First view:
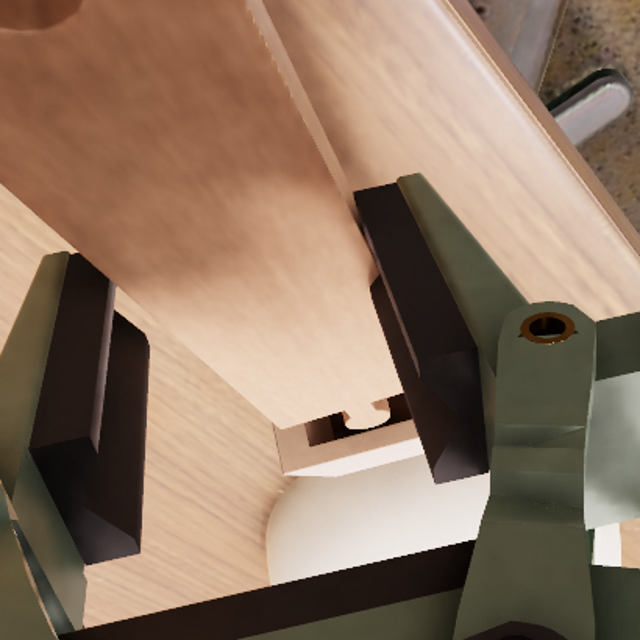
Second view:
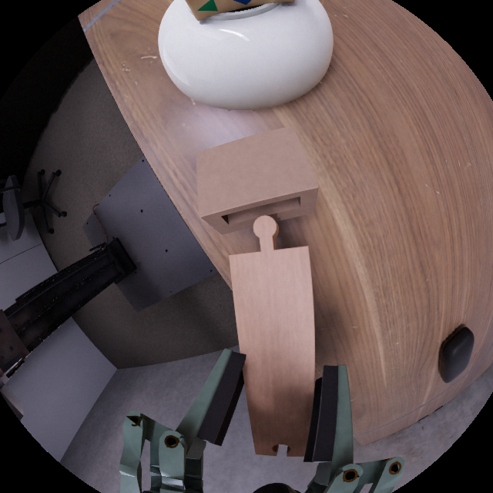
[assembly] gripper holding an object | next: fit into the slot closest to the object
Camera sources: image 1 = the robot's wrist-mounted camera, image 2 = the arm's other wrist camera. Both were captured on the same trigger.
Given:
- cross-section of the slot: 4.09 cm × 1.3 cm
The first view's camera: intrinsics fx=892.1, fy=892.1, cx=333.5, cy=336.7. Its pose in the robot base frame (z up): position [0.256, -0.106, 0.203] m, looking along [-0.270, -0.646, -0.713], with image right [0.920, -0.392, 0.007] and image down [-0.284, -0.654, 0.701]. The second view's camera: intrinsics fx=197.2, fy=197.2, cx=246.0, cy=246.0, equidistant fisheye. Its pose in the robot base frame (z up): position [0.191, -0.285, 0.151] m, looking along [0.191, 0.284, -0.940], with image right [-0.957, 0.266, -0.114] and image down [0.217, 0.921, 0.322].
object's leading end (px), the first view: (368, 407)
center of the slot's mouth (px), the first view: (375, 403)
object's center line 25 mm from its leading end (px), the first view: (343, 375)
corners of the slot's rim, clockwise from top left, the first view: (298, 400), (444, 357), (457, 406), (309, 447)
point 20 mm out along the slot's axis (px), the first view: (352, 396)
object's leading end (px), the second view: (265, 217)
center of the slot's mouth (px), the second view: (262, 211)
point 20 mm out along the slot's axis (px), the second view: (269, 247)
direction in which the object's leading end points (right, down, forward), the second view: [-0.10, -0.99, 0.07]
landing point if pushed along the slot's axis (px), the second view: (263, 209)
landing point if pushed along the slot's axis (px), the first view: (373, 409)
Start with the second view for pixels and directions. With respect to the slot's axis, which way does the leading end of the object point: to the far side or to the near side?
near side
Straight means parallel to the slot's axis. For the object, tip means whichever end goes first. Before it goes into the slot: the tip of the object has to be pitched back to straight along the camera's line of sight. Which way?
Away from the lens
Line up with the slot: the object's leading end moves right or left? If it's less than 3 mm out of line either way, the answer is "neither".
neither
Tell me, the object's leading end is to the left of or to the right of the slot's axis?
right
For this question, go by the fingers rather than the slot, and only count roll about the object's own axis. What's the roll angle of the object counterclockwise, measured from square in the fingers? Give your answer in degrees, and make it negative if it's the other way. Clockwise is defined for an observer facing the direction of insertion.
0
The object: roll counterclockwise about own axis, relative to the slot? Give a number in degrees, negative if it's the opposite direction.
+3
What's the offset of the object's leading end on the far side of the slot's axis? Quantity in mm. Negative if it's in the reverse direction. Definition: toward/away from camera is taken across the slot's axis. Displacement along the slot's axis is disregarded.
-1.3
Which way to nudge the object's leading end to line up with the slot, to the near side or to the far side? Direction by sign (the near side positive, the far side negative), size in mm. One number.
-1.3
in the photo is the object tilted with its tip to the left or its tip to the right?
right
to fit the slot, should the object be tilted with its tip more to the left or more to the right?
left
